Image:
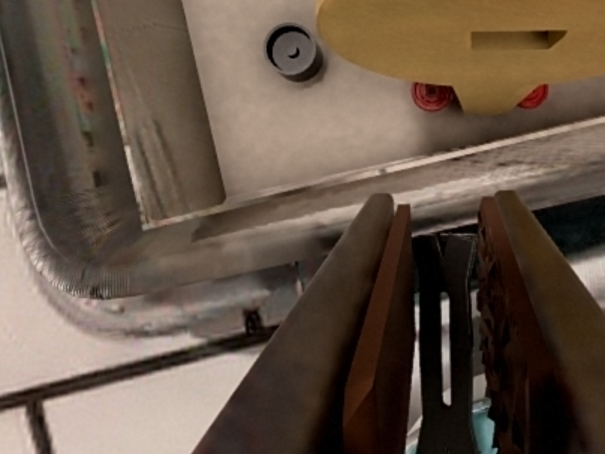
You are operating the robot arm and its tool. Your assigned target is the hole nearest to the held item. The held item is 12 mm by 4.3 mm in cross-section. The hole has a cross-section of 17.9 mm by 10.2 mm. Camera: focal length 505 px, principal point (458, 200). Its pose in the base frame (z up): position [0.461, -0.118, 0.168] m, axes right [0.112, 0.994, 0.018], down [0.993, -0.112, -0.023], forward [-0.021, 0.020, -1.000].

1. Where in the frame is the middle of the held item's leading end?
(446, 232)

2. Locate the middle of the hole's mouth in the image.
(513, 41)

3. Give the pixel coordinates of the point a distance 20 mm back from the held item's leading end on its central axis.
(448, 346)

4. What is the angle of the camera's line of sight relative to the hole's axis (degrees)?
71.4 deg

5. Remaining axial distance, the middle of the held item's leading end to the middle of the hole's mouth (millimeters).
34.6 mm

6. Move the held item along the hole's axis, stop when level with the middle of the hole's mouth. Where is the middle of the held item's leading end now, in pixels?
(442, 37)

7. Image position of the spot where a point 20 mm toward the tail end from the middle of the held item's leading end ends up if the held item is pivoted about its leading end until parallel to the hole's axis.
(448, 347)

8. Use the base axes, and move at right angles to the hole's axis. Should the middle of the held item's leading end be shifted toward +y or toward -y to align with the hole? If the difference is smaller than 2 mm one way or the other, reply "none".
+y

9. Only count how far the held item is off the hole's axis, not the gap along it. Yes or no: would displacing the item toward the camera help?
No

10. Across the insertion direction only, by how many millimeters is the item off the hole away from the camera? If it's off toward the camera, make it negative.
-3.1 mm

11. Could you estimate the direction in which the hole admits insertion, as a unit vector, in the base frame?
[-1.00, 0.09, 0.00]

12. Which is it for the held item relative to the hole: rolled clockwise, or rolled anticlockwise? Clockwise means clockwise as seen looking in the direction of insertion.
Anticlockwise

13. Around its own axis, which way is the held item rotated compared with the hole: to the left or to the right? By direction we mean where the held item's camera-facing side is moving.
Left

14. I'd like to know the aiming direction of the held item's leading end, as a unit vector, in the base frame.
[-1.00, 0.09, 0.02]

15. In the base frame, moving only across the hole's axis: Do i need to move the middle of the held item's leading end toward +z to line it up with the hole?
No

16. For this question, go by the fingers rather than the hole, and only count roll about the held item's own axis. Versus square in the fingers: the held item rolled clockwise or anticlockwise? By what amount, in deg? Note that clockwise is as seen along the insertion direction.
Anticlockwise, 22.0 deg

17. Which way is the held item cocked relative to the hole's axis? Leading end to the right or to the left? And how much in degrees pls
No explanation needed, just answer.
Right, 0.2 deg
